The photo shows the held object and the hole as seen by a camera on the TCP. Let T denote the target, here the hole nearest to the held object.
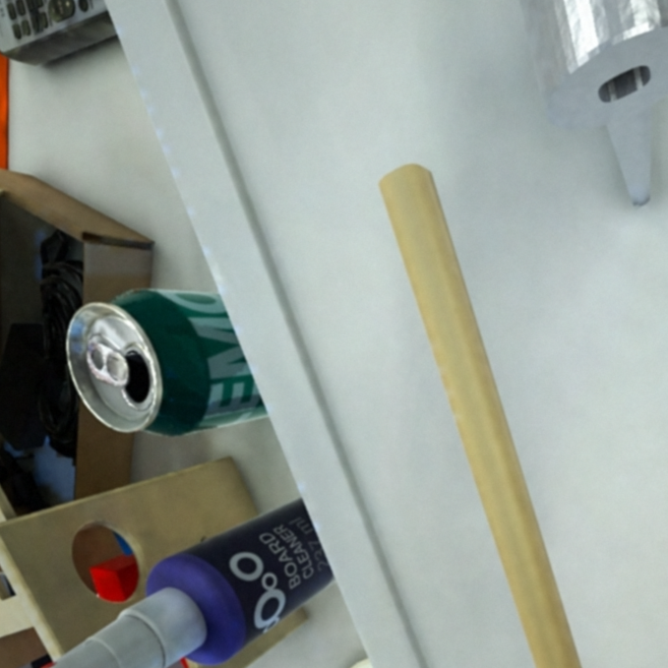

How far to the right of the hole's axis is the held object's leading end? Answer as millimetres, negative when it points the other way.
-25.5
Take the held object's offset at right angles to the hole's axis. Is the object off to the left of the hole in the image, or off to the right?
It's off to the left.
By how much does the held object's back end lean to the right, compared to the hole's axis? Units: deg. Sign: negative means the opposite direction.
2
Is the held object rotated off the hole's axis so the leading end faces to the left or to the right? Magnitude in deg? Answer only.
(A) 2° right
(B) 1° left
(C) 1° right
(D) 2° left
D
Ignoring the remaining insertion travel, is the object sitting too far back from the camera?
No.
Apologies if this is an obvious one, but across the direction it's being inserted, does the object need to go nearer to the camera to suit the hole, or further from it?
further
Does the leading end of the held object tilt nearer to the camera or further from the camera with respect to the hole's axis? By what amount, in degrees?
1° further
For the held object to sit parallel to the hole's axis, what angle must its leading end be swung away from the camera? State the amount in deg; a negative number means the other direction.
-1
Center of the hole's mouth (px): (624, 84)
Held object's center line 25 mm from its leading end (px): (476, 406)
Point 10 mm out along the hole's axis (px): (642, 175)
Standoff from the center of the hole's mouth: 6.1 mm
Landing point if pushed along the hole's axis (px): (386, 114)
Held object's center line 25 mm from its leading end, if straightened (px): (469, 408)
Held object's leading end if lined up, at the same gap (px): (635, 140)
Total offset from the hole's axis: 28.5 mm
